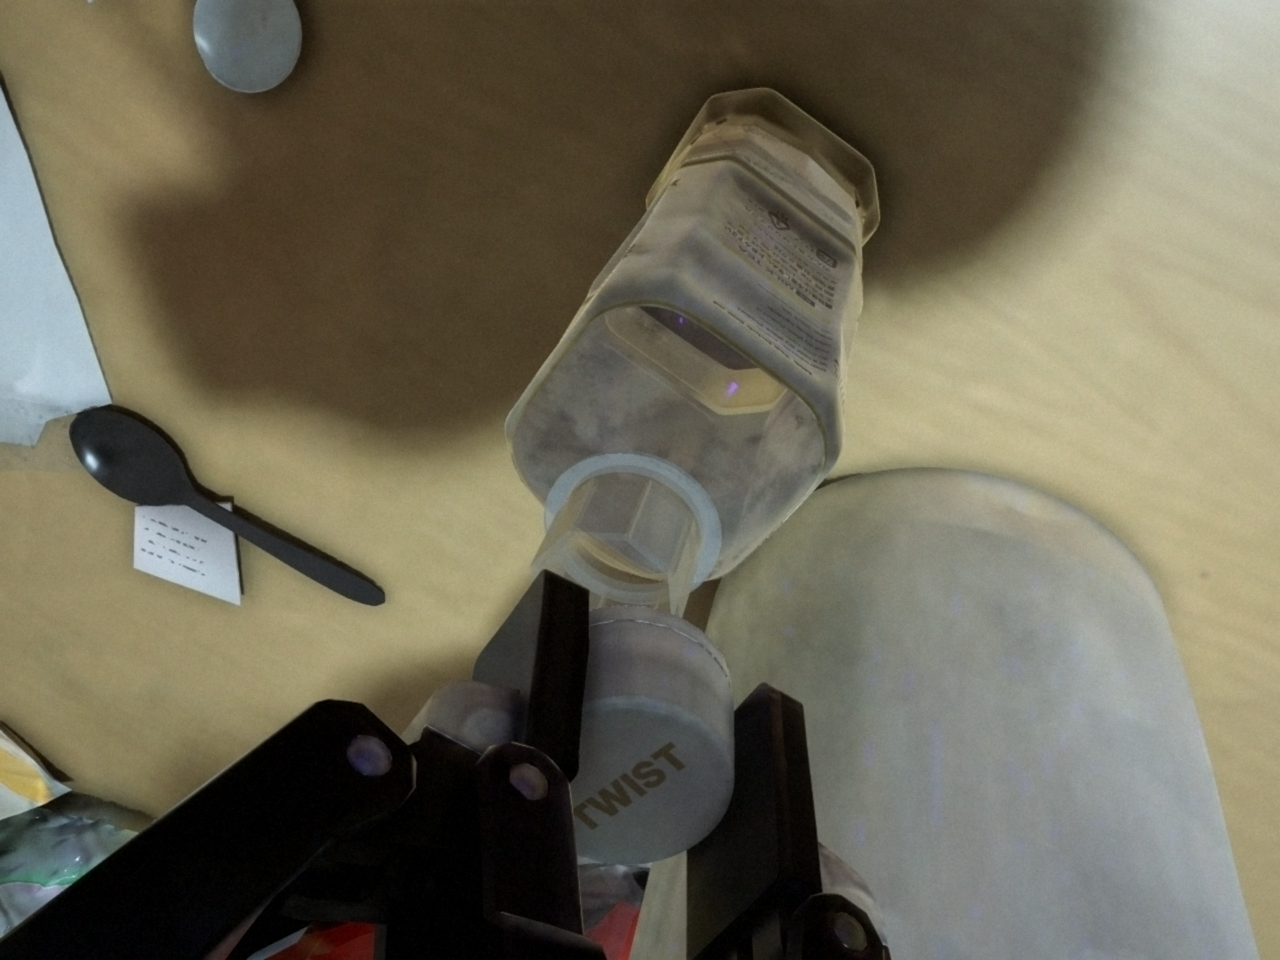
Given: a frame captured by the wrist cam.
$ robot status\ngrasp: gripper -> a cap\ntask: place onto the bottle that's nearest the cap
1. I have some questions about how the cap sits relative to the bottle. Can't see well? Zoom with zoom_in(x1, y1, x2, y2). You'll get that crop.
zoom_in(360, 350, 850, 840)
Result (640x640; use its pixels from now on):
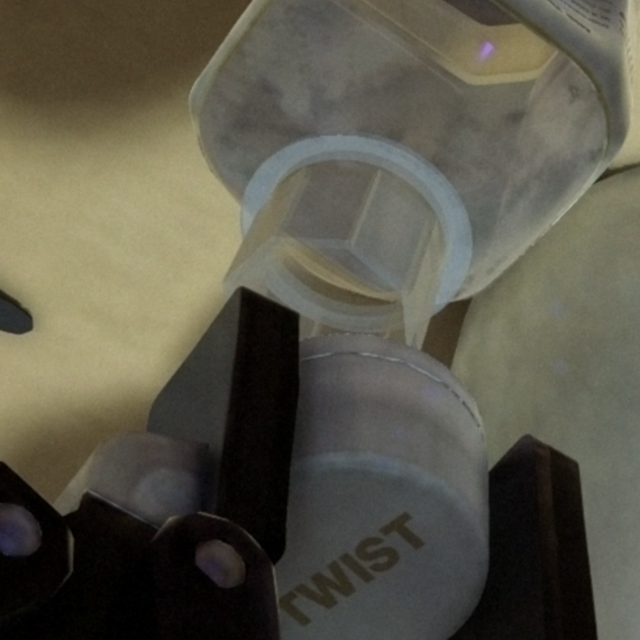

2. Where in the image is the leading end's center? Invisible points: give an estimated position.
(347, 448)

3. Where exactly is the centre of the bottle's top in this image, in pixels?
(319, 320)

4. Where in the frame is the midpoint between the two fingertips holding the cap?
(367, 424)

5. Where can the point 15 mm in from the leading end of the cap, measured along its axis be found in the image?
(348, 533)

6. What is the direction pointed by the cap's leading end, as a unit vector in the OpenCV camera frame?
[-0.02, -0.46, 0.89]

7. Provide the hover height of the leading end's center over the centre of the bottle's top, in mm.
22.6

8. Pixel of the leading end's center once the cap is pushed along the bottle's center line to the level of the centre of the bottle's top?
(385, 335)

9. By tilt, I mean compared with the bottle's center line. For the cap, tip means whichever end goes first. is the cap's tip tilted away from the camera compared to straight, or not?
yes

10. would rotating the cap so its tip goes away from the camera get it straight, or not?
no

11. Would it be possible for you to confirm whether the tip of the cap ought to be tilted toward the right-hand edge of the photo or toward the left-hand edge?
It ought to be tilted toward the right-hand edge.

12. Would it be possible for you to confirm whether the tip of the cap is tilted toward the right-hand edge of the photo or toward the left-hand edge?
It is tilted toward the left-hand edge.

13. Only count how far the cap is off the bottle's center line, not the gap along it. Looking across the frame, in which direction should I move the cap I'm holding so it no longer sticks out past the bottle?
To the left.

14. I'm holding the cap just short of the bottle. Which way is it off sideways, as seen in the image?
Right.

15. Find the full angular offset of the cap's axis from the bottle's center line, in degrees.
13.5
